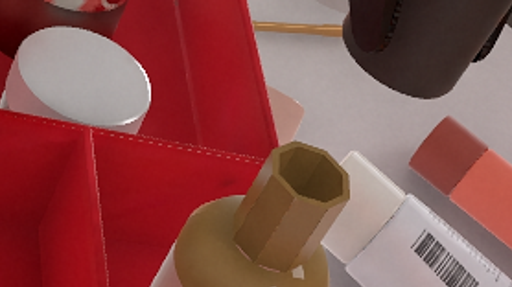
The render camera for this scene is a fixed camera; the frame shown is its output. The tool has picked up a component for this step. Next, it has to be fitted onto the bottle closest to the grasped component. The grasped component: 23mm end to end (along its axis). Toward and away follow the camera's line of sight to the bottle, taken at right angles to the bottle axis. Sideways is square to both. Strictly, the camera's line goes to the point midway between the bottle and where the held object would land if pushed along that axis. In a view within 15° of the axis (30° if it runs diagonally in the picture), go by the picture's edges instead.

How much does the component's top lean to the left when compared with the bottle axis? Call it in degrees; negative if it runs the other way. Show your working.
Lower end at (396, 57)
10 mm back along its center line: (425, 12)
If it were straight, that would be at (424, 13)
The difference has a component of 0.5 px to the right
At about 6.02 px/mm, that's 0.5 / 6.02 = 0.1 mm
Its top leans asin(0.1 / 10) = 1° that way, so its lower end points to the left
=> -1

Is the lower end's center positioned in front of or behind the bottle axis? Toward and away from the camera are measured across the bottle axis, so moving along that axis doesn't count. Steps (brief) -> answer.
Lower end at (396, 57), bottle at (311, 173)
Gap along the axis ≈ 36.7 mm
Pushed straight on, it lands at (306, 197)
Its miss has a component of 22.3 px toward the viewer
Scale that way ≈ 3.3 px/mm
Offset = 22.3 / 3.3 = 6.8 mm
=> In front

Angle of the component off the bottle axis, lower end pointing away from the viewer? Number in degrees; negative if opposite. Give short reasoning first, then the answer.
If it were straight, the component would be seen about 57° from end-on
It's seen about 60° from end-on
Its top leans 60 - 57 = 3° away from the viewer, so its lower end points toward the viewer
=> -3

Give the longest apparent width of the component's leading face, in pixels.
129

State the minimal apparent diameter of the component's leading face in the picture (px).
65

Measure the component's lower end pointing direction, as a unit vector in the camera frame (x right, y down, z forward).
[-0.41, 0.64, 0.65]

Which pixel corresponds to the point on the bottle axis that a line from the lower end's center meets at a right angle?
(399, 34)
